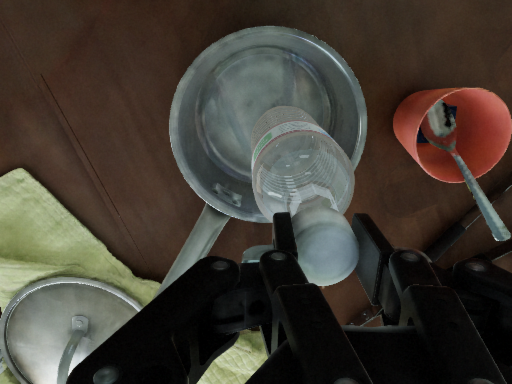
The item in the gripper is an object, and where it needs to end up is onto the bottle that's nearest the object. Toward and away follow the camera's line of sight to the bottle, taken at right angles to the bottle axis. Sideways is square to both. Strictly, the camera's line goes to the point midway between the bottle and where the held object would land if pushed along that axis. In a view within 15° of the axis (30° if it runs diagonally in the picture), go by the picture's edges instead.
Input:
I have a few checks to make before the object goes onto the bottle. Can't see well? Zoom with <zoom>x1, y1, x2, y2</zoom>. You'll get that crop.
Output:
<zoom>210, 140, 370, 300</zoom>
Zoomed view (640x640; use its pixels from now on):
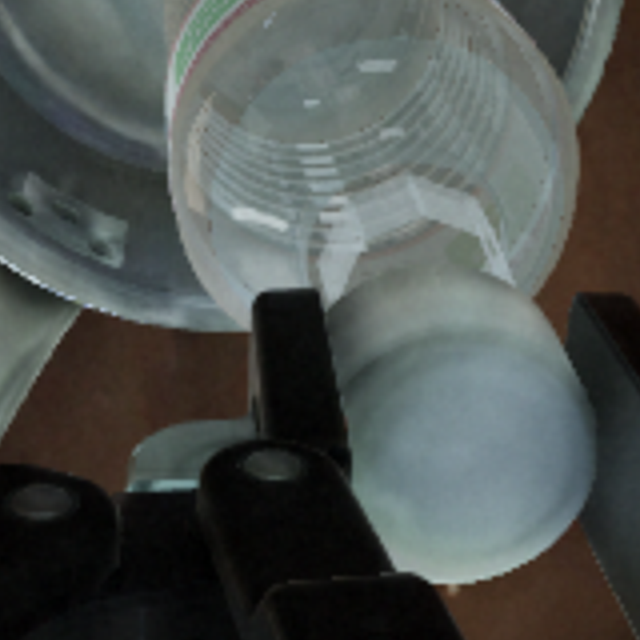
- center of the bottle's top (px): (422, 295)
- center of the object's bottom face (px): (427, 388)
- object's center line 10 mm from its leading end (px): (443, 432)
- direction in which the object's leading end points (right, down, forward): [-0.02, -0.34, 0.94]
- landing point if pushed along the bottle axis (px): (385, 273)

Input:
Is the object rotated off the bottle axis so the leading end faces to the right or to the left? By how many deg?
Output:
0°

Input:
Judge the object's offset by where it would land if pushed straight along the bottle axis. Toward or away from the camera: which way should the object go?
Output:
Away from the camera

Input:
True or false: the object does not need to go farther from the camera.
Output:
False
